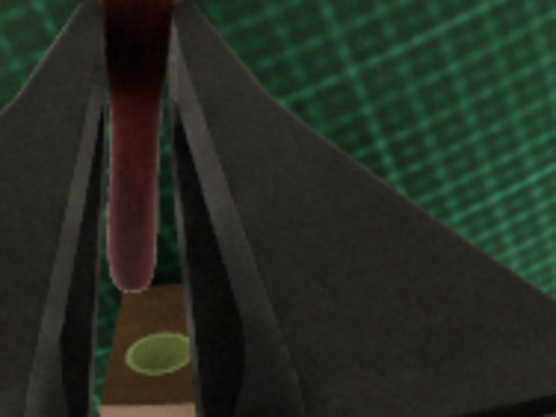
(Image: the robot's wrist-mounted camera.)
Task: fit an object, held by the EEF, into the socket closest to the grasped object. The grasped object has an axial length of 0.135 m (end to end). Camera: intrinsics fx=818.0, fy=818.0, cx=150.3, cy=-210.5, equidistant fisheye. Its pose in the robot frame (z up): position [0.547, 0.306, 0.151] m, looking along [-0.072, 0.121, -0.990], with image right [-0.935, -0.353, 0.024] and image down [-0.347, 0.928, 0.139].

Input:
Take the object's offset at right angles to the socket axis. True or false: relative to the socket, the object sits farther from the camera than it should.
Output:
True

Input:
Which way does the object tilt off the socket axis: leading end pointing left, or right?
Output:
Left

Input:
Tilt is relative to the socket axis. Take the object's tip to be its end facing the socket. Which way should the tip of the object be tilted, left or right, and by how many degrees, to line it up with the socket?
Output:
Right, 9 degrees

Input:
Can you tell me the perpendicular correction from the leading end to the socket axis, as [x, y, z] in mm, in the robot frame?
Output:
[-2.0, -1.2, 4.1]

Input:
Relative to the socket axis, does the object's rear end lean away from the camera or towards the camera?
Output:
Towards

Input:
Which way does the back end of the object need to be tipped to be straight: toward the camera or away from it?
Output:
The back end needs to be tipped away from the camera.

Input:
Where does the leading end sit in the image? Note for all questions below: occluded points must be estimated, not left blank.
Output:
[131, 284]

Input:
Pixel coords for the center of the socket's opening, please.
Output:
[160, 353]

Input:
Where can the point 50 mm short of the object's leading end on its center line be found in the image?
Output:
[135, 121]

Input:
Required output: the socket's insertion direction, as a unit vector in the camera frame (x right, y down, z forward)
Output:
[0.19, 0.97, 0.14]

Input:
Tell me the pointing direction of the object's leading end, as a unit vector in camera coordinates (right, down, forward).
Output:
[-0.03, 0.91, 0.41]

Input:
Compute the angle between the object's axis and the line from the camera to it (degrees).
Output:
31°

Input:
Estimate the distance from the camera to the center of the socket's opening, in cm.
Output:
18.0 cm

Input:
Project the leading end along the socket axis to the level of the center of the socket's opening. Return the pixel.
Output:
[148, 341]

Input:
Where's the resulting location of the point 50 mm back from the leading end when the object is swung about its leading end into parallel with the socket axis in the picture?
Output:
[73, 74]
